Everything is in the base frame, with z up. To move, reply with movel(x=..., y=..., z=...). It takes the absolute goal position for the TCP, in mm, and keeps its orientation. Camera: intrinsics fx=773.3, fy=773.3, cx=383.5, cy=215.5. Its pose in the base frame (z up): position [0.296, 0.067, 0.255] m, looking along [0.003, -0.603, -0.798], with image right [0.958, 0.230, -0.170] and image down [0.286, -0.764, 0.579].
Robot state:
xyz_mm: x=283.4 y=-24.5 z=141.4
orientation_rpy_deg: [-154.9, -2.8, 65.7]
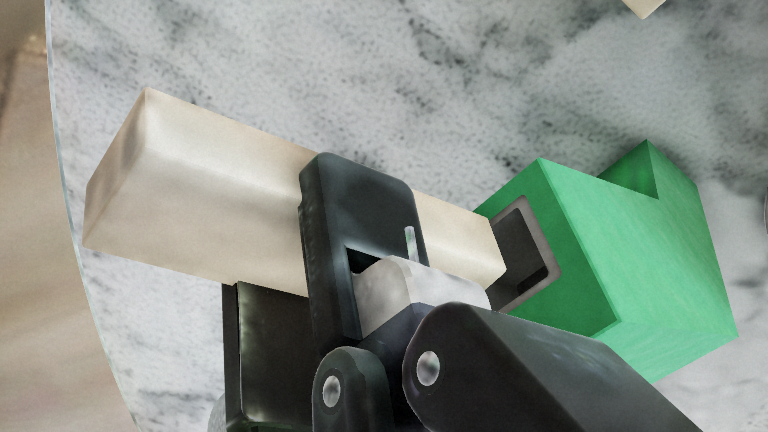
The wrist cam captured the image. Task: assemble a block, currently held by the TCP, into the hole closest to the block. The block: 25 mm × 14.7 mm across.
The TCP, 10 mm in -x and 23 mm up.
movel(x=273.4, y=-24.5, z=164.4)
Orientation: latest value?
[-154.9, -2.8, 65.7]
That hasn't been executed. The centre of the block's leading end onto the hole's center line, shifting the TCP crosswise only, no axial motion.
movel(x=283.6, y=-22.7, z=140.5)
